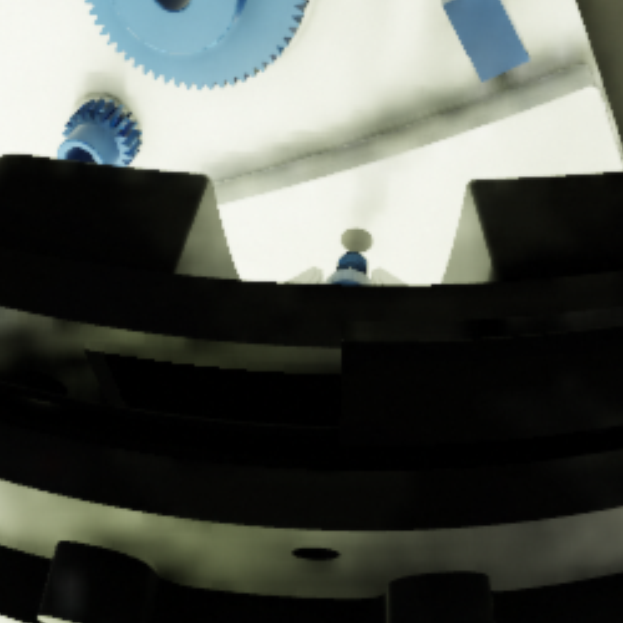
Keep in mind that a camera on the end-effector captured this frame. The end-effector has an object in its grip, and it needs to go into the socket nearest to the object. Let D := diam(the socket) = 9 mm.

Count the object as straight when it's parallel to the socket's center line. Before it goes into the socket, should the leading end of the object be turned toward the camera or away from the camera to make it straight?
toward
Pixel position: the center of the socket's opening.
(356, 241)
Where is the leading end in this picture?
(352, 264)
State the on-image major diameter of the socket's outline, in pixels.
33
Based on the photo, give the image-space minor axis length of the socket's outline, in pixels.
24
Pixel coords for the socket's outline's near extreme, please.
(358, 228)
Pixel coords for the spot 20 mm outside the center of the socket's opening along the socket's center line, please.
(348, 287)
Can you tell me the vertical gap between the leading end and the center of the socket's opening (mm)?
10.9
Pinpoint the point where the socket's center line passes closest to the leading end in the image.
(352, 265)
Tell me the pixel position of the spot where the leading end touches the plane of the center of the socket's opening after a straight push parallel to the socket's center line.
(356, 240)
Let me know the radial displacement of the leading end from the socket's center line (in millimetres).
0.2
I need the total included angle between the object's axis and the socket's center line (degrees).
21
